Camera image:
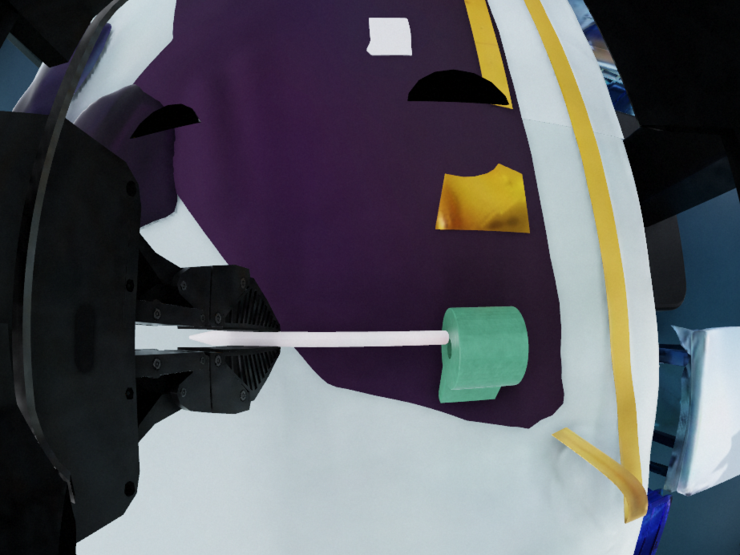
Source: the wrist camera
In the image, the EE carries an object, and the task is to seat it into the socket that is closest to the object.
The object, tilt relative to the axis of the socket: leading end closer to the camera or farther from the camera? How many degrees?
Farther, 9°
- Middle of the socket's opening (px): (449, 348)
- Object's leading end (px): (446, 337)
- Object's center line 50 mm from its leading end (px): (365, 339)
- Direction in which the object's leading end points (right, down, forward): [0.98, 0.01, 0.19]
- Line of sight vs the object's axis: 69°
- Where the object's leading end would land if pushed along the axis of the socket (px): (448, 337)
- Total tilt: 9°
